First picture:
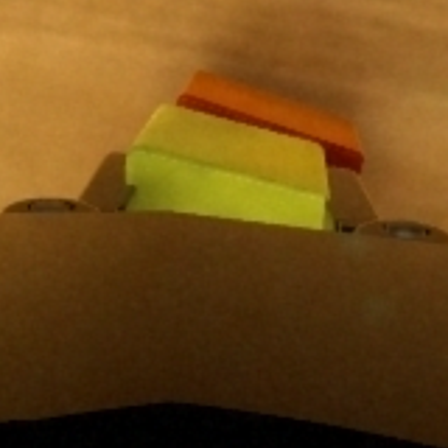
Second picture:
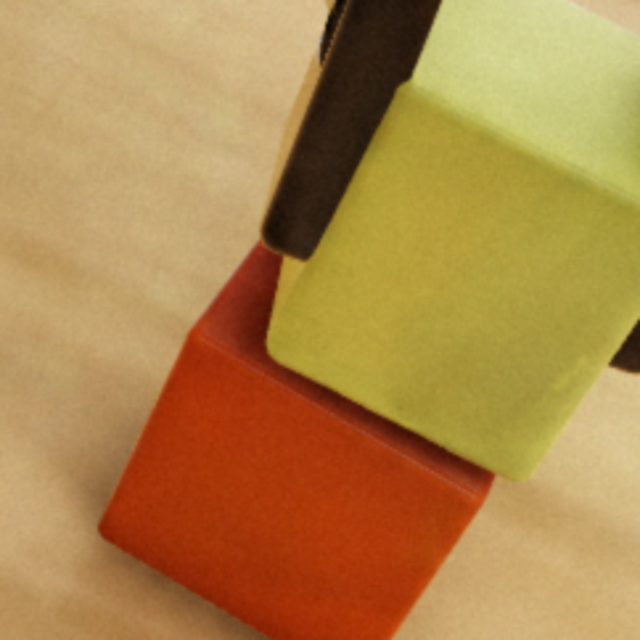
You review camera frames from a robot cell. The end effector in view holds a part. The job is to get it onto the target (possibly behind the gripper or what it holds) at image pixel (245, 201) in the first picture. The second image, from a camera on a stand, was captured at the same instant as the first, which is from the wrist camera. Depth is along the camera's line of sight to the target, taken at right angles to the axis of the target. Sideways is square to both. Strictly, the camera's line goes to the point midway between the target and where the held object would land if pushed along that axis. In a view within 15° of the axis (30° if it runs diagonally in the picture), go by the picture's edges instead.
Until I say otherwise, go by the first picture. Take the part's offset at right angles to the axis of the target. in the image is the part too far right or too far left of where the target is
too far left
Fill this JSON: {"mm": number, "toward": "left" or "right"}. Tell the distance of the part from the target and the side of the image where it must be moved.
{"mm": 1.7, "toward": "right"}
